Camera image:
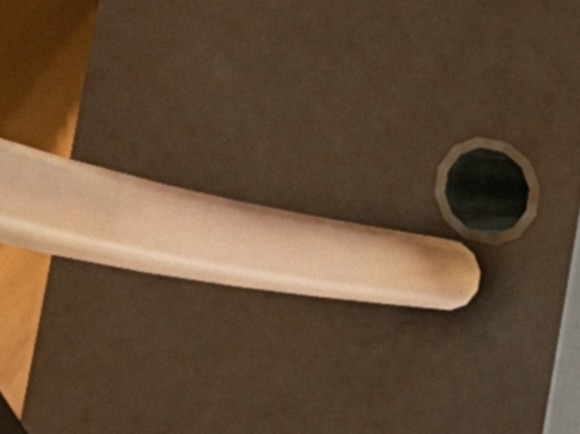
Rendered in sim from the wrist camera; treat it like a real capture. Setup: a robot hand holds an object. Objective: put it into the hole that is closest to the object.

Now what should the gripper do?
Tilt the object's rear end 3 degrees down in the image, pivoting on its leading end. Shift the object 10.7 mm up in the image and 3.2 mm closer to the camera. Then push it straight in.
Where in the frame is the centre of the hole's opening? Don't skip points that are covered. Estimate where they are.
(486, 190)
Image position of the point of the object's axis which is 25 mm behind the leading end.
(359, 263)
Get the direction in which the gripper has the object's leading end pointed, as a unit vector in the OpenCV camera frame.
[0.50, 0.22, 0.84]
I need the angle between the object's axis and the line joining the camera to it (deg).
24
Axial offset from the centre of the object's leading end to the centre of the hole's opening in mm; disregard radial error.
3.9 mm
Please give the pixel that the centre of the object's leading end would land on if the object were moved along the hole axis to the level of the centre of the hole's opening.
(461, 274)
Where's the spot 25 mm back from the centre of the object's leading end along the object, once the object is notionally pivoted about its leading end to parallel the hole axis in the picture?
(356, 274)
